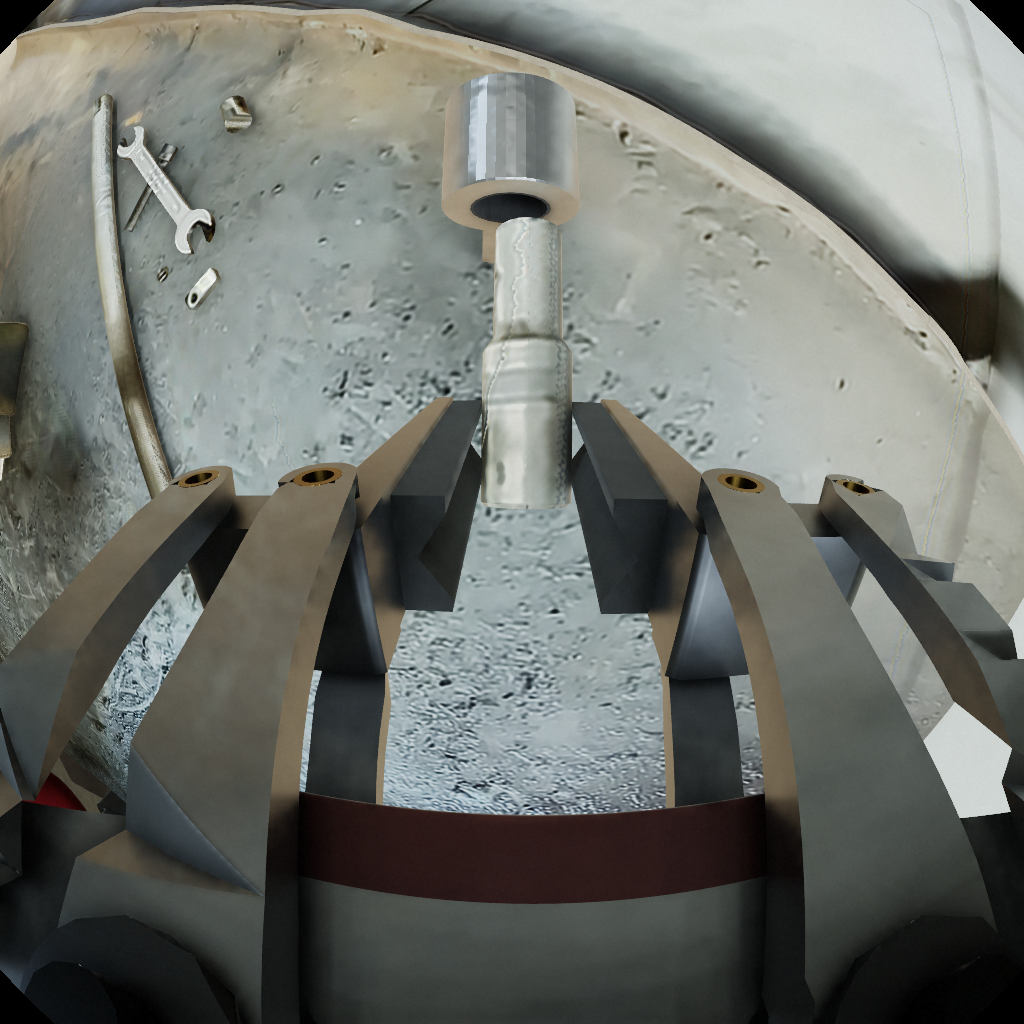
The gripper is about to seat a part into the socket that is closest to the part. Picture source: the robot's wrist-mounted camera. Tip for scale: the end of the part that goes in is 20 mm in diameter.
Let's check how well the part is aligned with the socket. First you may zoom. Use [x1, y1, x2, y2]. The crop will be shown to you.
[290, 150, 680, 540]
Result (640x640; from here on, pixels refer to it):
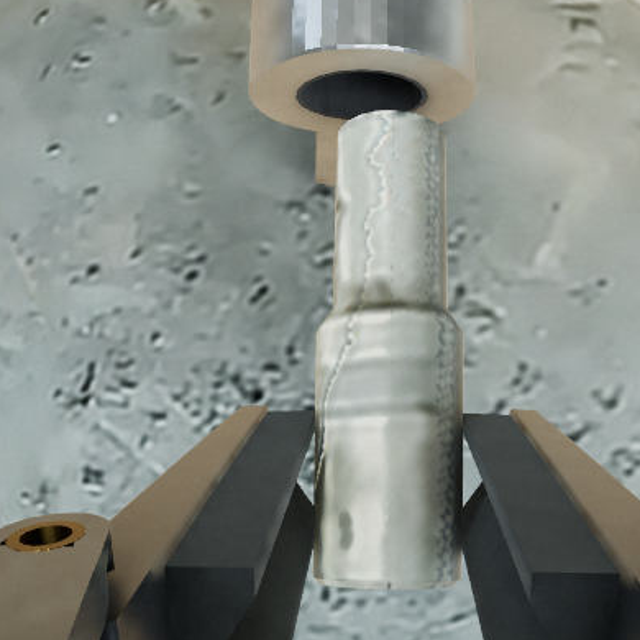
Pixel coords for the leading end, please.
(391, 134)
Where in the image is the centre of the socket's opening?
(361, 96)
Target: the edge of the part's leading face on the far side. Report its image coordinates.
(390, 157)
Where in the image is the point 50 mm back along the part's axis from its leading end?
(389, 422)
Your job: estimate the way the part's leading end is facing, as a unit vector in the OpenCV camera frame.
[0.01, -1.00, -0.09]
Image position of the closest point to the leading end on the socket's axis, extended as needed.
(361, 140)
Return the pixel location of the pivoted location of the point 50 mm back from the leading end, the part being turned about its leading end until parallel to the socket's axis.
(391, 424)
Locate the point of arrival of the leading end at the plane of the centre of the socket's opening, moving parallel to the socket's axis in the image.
(390, 89)
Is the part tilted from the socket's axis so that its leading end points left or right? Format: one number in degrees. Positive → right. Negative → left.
0
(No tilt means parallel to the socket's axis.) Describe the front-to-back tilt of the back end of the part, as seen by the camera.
Leaning toward the camera
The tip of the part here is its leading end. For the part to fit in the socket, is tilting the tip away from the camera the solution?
No
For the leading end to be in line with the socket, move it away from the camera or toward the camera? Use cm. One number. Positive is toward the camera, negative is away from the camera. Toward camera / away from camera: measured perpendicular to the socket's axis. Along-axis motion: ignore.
-0.3
